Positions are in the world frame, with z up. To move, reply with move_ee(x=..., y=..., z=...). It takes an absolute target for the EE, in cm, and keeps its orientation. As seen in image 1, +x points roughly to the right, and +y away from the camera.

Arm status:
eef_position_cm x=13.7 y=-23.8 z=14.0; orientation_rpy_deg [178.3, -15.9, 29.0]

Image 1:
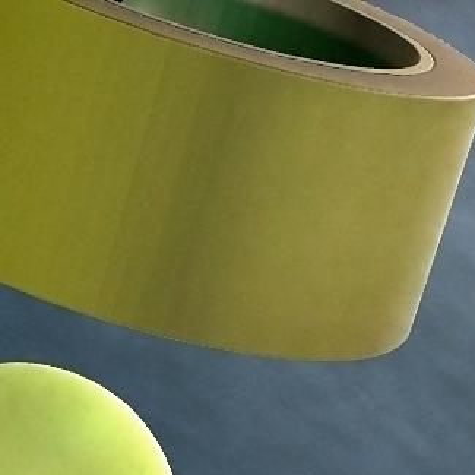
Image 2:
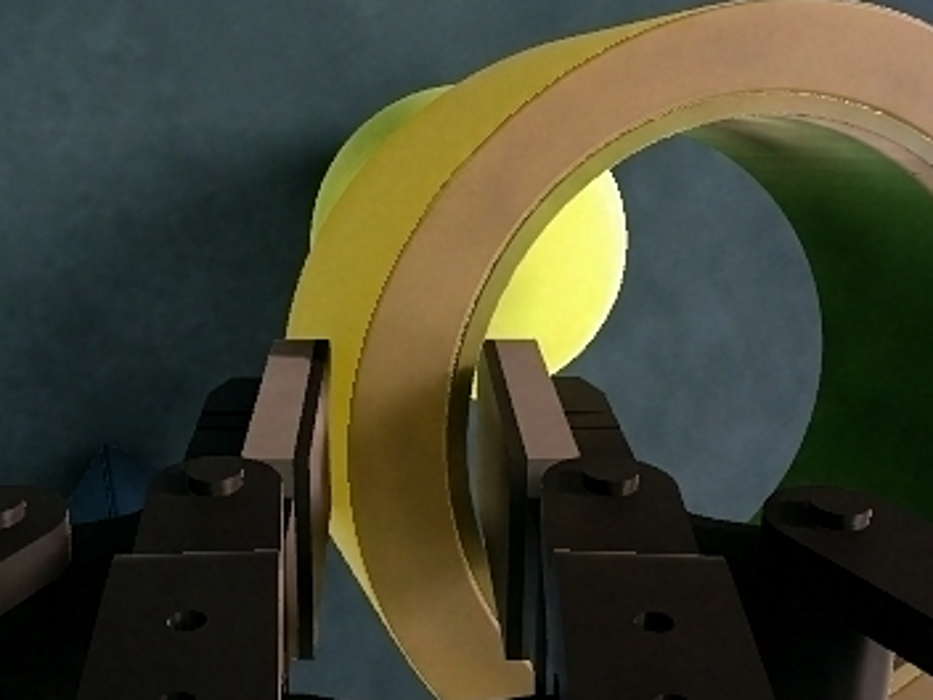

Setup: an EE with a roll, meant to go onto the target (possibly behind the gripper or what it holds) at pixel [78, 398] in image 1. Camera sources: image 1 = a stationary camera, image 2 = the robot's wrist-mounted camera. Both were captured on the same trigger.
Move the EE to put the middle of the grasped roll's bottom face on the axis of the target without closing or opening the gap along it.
move_ee(x=13.7, y=-23.9, z=14.0)

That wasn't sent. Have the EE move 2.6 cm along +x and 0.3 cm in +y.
move_ee(x=16.3, y=-23.5, z=14.0)
